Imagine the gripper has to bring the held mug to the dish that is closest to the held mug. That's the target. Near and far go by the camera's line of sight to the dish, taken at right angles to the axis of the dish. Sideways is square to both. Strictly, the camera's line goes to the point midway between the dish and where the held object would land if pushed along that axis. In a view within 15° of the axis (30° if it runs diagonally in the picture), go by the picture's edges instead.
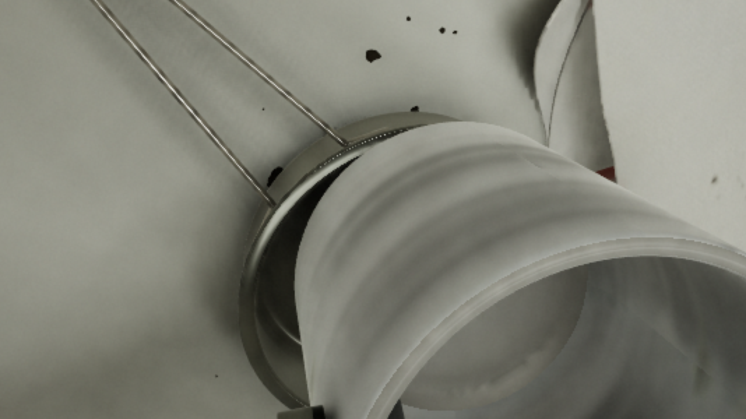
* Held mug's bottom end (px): (452, 274)
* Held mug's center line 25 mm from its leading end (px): (479, 312)
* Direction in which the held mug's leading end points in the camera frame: [-0.22, -0.22, 0.95]
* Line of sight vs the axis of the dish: 37 degrees
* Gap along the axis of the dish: 0.0108 m
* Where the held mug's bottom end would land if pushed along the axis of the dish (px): (438, 254)
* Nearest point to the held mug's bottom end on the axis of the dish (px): (432, 312)
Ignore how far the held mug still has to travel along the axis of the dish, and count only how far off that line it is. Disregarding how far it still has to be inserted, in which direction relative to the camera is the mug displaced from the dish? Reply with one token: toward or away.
toward
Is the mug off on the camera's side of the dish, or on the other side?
the camera's side
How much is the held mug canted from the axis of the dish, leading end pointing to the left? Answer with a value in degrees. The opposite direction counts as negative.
0
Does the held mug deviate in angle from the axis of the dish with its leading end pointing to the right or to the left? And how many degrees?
0 degrees
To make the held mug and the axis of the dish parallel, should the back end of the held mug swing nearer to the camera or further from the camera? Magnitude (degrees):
12 degrees further
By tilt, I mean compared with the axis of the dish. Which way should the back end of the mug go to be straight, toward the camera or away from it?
Away from the camera, by 12°.
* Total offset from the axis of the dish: 0.0121 m
